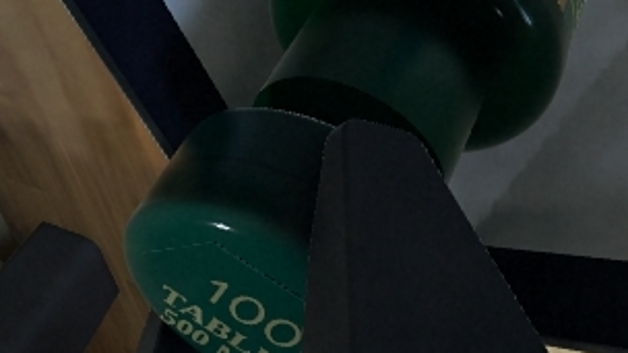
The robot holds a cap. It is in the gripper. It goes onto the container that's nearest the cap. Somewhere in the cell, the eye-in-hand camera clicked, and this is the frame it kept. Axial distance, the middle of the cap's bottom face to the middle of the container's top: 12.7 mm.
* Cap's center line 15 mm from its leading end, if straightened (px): [263, 302]
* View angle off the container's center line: 56°
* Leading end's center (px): [313, 209]
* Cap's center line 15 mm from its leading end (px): [265, 303]
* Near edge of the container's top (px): [375, 96]
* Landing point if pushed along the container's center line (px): [350, 141]
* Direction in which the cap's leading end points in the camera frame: [0.42, -0.61, 0.67]

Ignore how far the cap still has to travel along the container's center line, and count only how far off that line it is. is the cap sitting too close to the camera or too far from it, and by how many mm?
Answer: too close to the camera, 3.7 mm

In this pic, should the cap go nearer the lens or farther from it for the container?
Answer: Farther
